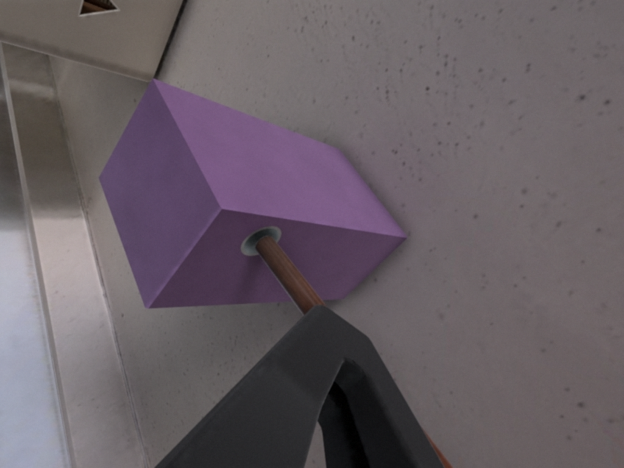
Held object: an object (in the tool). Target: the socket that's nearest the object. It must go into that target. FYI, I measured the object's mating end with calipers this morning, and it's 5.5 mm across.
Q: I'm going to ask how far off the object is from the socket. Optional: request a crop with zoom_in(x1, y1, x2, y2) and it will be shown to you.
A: zoom_in(230, 190, 330, 290)
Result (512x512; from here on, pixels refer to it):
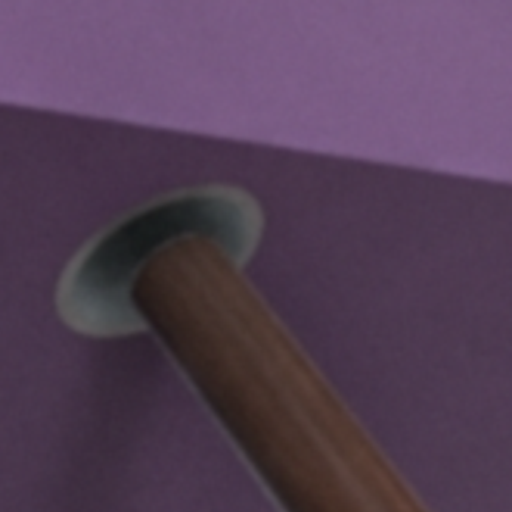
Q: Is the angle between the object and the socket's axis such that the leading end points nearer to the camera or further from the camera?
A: Nearer
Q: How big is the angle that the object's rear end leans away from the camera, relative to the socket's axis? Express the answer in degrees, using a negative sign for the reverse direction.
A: 9
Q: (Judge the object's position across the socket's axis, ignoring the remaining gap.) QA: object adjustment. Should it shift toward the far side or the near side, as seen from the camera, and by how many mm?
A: Far side, 0.8 mm
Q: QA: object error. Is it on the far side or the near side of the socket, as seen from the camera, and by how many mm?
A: Near side, 0.8 mm
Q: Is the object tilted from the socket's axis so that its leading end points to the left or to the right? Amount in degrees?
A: Left, 7°
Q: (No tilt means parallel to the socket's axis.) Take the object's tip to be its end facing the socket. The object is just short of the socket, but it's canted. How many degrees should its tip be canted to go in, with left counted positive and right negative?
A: -7°
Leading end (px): [164, 260]
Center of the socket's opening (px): [161, 262]
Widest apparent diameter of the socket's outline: 193 px
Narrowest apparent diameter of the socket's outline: 100 px
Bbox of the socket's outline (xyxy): [71, 196, 248, 325]
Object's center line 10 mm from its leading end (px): [293, 431]
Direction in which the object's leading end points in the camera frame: [-0.60, -0.74, 0.32]
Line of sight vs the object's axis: 68°
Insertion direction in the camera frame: [-0.47, -0.74, 0.48]
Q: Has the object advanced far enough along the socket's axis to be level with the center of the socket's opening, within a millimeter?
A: Yes
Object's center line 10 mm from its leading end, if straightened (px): [262, 435]
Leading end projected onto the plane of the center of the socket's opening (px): [160, 252]
